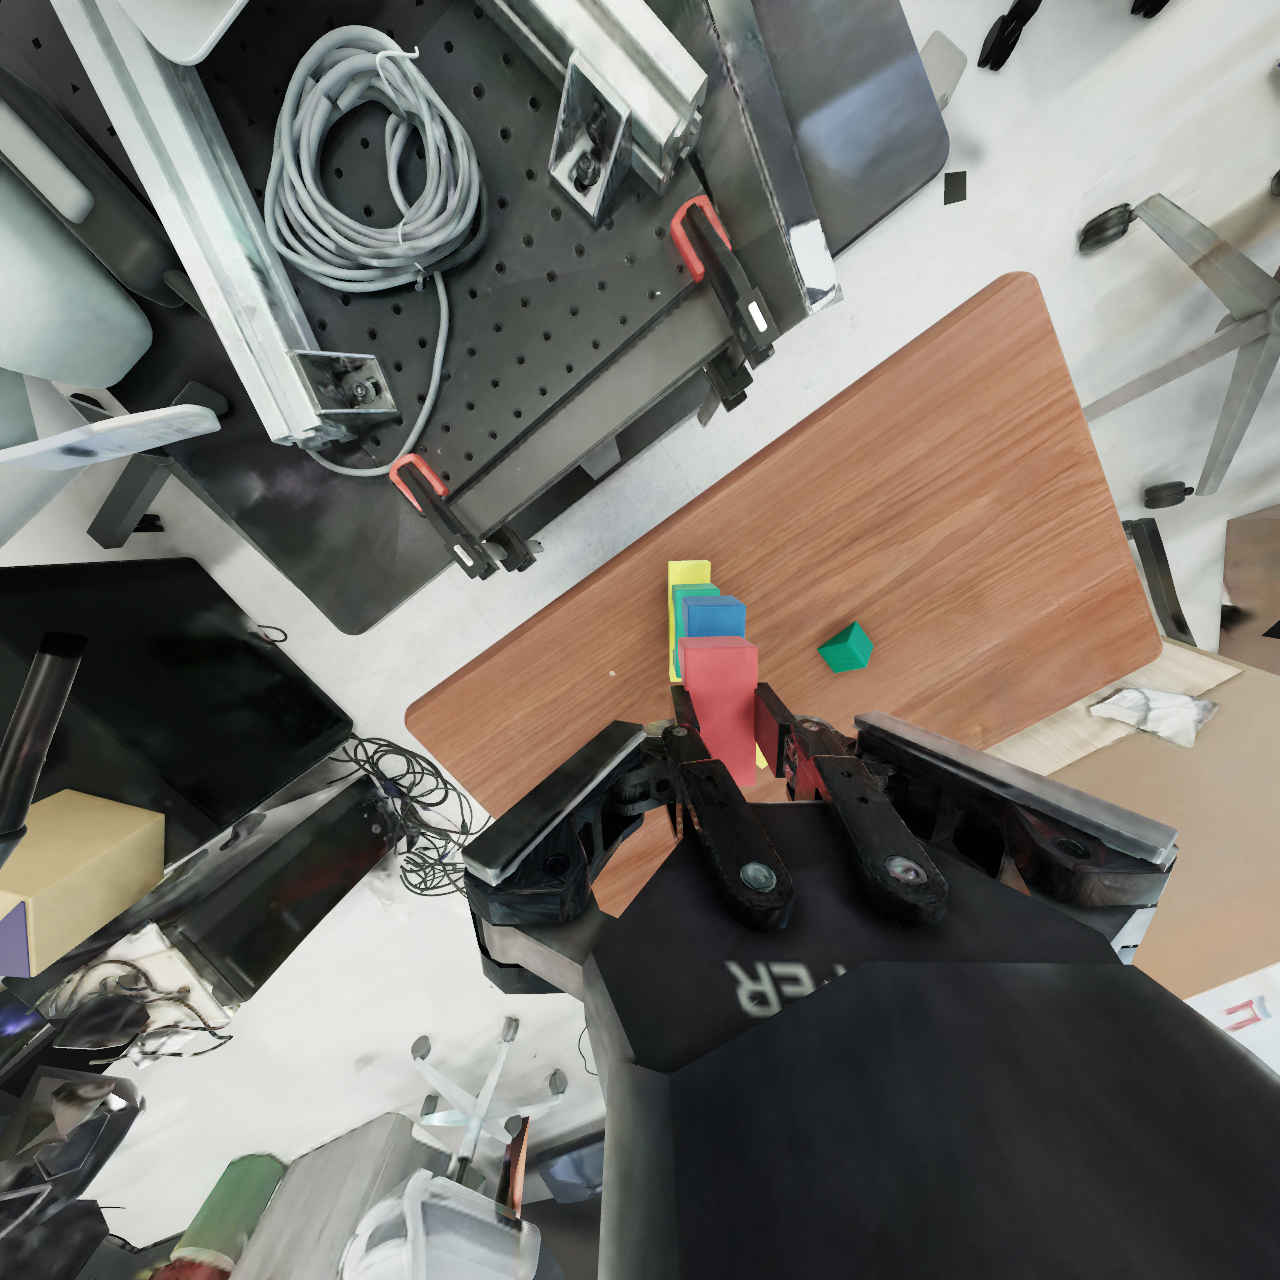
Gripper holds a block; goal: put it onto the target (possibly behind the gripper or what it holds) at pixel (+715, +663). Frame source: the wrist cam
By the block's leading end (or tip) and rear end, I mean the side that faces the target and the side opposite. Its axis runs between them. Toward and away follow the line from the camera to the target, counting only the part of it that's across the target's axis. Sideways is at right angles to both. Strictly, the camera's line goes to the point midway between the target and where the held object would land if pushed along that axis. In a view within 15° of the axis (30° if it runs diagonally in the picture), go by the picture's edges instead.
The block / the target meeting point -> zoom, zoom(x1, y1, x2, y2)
zoom(580, 570, 840, 830)
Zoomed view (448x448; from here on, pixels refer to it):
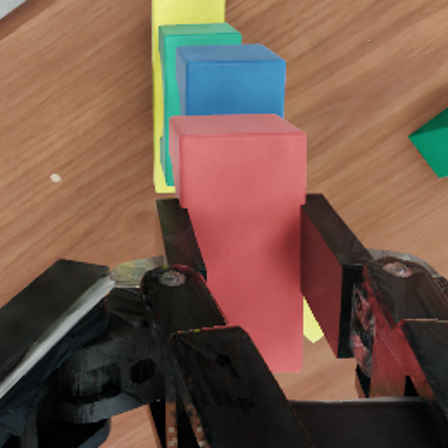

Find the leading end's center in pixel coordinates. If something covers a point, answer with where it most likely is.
[222, 220]

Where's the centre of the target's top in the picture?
[234, 161]

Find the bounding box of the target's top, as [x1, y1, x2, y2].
[184, 59, 288, 255]

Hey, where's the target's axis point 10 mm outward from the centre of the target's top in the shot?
[240, 173]

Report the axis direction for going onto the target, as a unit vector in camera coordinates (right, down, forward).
[0.00, -0.28, 0.96]

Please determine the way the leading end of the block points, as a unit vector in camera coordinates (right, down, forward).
[0.01, -0.16, 0.99]

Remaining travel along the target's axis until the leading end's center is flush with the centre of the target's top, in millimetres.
14 mm

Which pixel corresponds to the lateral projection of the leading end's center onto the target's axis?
[243, 179]

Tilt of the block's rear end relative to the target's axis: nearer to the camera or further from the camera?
Nearer

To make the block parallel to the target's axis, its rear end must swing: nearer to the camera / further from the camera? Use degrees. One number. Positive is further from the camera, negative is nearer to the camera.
+6

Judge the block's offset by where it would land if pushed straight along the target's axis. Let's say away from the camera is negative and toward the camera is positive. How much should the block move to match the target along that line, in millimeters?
+9 mm

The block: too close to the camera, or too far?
Too far
